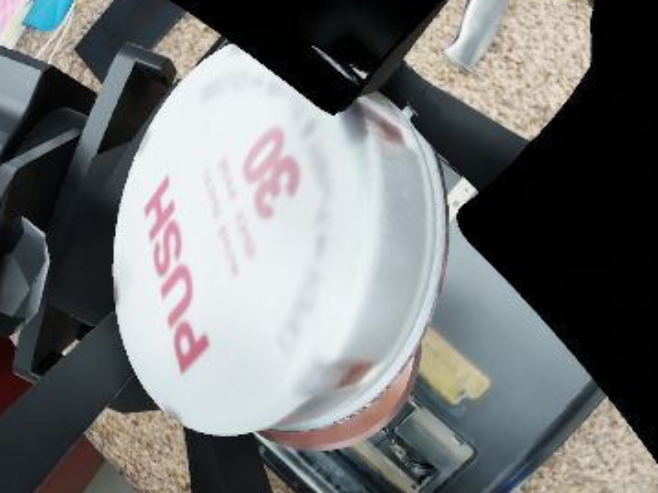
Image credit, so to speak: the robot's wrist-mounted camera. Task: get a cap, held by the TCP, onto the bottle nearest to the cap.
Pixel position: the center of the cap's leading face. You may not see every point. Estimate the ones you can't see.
(274, 240)
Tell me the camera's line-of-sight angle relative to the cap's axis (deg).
47
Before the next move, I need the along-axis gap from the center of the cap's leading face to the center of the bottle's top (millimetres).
28
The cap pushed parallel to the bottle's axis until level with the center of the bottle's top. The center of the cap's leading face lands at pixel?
(318, 247)
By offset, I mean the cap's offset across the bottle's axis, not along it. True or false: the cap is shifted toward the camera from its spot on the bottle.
True
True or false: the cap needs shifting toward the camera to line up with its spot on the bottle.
False
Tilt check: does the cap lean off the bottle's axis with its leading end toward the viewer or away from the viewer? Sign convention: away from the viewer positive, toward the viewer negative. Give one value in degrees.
-24
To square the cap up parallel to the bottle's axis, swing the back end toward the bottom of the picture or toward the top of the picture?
Down
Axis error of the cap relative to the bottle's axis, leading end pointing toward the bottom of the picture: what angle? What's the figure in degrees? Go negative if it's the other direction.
12
